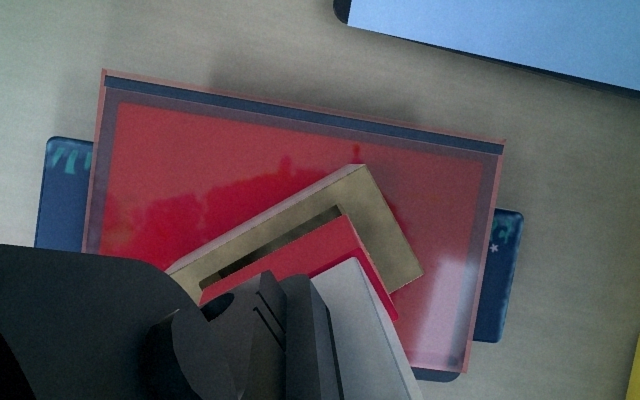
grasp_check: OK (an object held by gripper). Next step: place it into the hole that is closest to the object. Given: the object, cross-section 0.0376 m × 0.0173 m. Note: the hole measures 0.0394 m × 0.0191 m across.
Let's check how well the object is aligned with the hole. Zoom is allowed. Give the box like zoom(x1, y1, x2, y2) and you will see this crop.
zoom(120, 50, 470, 400)
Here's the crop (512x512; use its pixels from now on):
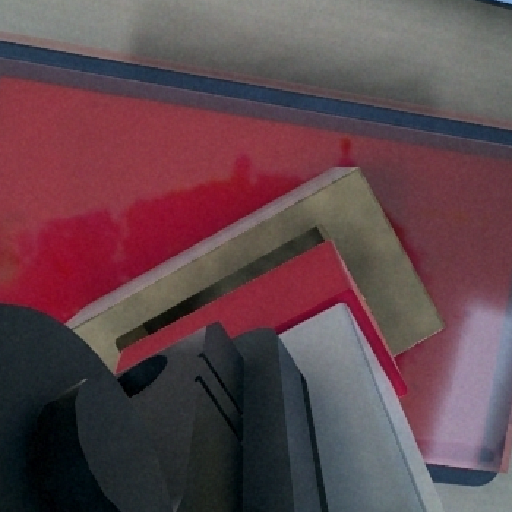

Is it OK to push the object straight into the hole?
Not yet. Swing the object's tail end 12° toward the top of the picture, pivoting on its leading end. Move the object 1 mm to the left. Then slide it straight in.
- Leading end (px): [250, 337]
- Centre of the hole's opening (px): [246, 330]
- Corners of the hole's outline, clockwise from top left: [112, 340], [322, 222], [377, 321], [171, 438]
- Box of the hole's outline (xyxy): [112, 222, 377, 438]
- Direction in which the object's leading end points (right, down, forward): [-0.08, -0.28, 0.96]

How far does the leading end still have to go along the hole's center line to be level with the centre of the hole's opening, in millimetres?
Can't tell exactly from nearly end-on: about 2 to 15 mm. A look from the side would help.
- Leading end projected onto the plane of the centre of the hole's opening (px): [250, 331]
